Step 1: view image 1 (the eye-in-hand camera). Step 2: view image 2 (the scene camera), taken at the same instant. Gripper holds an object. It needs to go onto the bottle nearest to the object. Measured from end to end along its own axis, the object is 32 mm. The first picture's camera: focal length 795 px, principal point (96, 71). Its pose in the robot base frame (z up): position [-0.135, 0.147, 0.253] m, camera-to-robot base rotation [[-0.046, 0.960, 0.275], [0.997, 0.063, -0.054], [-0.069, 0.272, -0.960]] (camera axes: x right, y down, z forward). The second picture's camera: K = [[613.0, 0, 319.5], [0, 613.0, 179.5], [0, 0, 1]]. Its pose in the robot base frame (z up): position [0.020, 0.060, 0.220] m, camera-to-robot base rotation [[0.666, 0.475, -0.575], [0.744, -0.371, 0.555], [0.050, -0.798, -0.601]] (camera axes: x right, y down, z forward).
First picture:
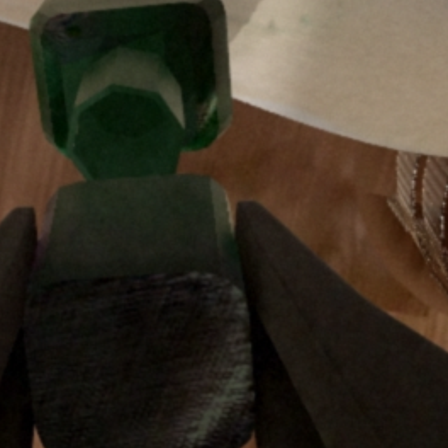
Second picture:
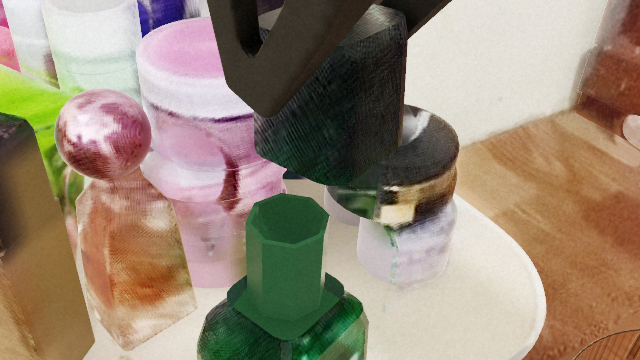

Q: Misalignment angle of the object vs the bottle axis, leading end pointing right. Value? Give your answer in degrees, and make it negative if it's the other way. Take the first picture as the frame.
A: 0
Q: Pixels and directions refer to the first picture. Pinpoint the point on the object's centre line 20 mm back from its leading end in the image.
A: (140, 322)
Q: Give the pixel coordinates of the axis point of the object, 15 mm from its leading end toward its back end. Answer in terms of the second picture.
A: (329, 88)
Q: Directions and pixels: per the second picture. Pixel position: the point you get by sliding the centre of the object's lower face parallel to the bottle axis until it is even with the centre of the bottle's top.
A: (322, 230)
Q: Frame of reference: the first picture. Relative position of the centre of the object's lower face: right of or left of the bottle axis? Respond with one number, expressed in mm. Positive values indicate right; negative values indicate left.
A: 4.3
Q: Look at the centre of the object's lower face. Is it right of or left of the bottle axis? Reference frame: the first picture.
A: right
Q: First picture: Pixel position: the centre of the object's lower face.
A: (141, 260)
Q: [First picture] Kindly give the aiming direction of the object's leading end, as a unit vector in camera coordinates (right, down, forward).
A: [0.06, -0.20, 0.98]
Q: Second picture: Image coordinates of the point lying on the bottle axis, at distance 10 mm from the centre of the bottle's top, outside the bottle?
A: (288, 191)
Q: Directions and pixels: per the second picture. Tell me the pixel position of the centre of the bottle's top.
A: (288, 219)
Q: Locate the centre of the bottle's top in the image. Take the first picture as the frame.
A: (124, 141)
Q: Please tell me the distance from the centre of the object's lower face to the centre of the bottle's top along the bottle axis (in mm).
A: 28.7
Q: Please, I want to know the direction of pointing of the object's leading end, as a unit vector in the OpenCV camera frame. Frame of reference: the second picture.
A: [0.00, 0.83, 0.56]
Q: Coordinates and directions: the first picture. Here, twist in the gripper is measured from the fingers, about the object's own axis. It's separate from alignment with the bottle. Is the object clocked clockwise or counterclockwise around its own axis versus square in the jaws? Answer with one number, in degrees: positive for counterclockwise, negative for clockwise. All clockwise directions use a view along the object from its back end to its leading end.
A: 3
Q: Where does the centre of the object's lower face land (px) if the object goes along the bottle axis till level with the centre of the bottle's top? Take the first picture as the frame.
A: (143, 188)
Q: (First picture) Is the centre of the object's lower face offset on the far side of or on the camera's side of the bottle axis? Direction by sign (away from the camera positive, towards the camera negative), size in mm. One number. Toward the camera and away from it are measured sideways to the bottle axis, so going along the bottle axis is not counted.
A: 9.7
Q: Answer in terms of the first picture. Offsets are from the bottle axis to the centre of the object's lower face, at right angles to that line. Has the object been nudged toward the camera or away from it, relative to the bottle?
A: Away from it
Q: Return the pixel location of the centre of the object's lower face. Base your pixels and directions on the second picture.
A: (328, 144)
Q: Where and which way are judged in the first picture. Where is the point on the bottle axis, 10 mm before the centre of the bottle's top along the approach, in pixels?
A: (122, 160)
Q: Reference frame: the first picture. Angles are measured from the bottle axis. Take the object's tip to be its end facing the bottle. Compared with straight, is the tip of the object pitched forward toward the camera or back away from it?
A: The tip is pitched back away from the camera.
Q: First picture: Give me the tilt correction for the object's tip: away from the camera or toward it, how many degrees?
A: Toward the camera, 4°
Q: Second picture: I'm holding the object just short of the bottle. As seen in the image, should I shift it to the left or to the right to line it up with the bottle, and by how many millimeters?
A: To the left, 9.7 mm
